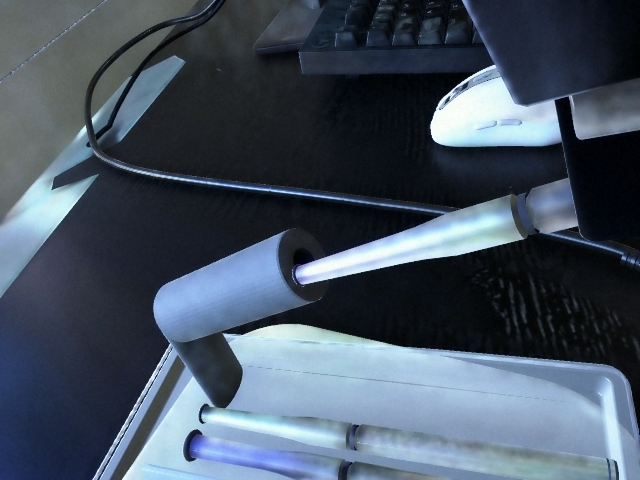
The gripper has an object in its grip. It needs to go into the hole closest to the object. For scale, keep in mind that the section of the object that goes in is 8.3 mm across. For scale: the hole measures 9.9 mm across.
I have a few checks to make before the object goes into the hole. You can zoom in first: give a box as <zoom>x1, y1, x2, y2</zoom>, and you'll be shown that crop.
<zoom>240, 220, 410, 390</zoom>
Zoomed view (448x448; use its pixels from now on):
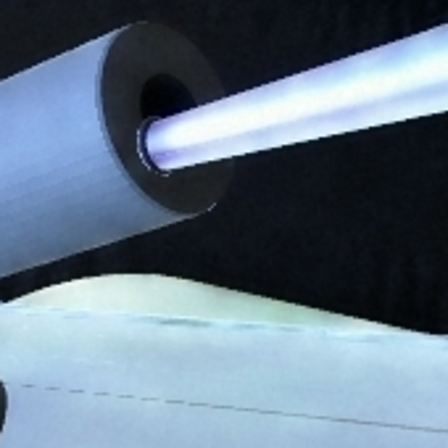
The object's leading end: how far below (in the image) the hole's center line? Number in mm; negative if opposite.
2.3
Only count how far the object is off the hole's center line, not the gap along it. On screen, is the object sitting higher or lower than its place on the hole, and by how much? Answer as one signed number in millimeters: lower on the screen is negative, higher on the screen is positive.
-2.3 mm
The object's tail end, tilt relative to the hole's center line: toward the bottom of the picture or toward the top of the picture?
down
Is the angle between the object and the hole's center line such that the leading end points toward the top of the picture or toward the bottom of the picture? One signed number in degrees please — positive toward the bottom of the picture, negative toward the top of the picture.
-4.0
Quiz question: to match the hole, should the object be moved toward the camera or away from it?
Away from it
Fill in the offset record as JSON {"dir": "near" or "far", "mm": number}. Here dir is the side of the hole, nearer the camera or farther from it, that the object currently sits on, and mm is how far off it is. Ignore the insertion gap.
{"dir": "near", "mm": 9.1}
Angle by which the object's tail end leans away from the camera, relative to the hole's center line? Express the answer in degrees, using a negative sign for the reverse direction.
1.1
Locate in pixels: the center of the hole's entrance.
(171, 116)
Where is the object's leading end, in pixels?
(155, 146)
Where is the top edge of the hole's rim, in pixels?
(155, 73)
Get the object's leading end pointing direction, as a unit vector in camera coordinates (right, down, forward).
[-0.78, 0.24, 0.57]
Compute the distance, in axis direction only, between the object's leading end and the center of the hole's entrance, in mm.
4.0
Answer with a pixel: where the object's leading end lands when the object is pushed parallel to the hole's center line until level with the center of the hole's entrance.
(127, 156)
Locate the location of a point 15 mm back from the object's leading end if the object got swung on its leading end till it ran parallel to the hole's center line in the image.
(269, 104)
